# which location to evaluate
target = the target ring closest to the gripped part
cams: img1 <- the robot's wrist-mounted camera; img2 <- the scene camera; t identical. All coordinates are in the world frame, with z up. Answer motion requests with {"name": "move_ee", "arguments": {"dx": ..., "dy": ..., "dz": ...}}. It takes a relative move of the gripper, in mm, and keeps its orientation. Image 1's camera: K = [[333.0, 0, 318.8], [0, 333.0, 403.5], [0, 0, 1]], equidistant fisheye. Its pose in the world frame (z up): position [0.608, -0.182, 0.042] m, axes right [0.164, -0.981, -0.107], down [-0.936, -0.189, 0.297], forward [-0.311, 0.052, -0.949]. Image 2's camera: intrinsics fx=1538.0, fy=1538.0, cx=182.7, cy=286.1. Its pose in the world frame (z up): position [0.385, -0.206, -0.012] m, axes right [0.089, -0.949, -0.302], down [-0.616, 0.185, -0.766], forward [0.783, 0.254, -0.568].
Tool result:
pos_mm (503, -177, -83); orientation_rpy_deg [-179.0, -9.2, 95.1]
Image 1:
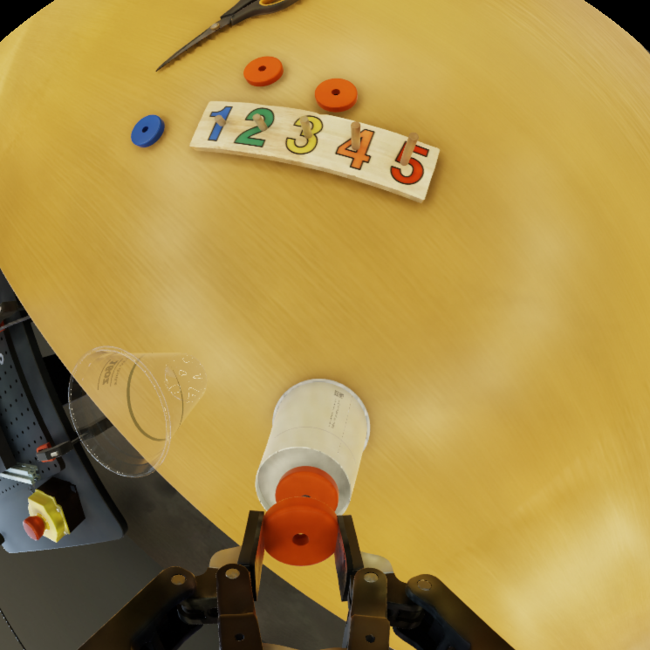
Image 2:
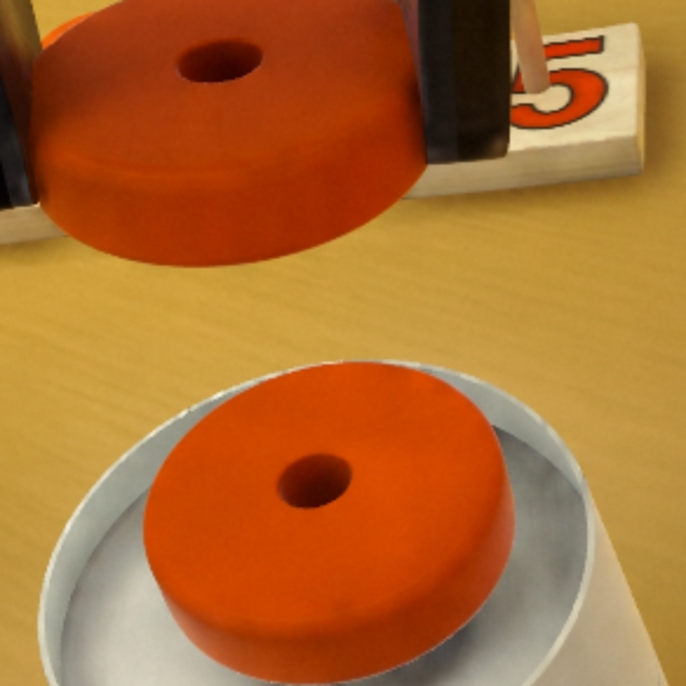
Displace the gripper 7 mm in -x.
{"name": "move_ee", "arguments": {"dx": -7, "dy": 0, "dz": 0}}
